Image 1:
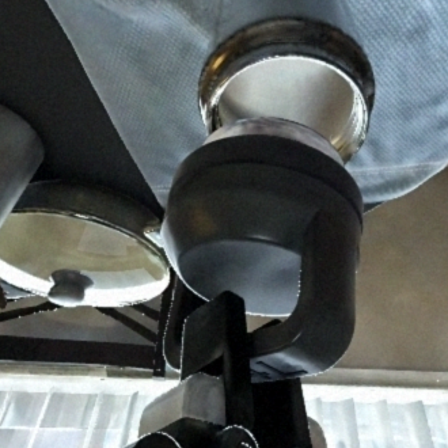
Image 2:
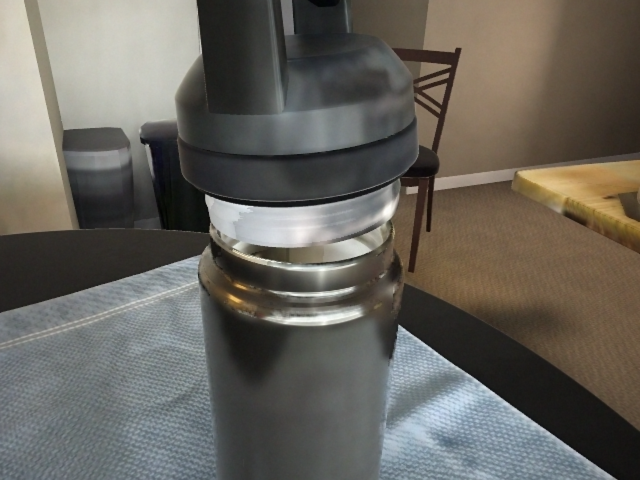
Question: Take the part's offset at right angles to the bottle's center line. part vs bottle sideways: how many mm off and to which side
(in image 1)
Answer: 8 mm, left
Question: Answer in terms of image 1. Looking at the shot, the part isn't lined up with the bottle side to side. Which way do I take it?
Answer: Right
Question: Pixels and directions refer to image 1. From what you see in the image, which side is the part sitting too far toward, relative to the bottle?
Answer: The left
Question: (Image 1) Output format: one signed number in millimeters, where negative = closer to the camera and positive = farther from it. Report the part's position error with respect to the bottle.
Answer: 14
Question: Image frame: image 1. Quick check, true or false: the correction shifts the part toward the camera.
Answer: True
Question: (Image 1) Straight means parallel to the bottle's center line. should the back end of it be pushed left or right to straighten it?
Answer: right
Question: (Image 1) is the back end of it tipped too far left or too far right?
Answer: left
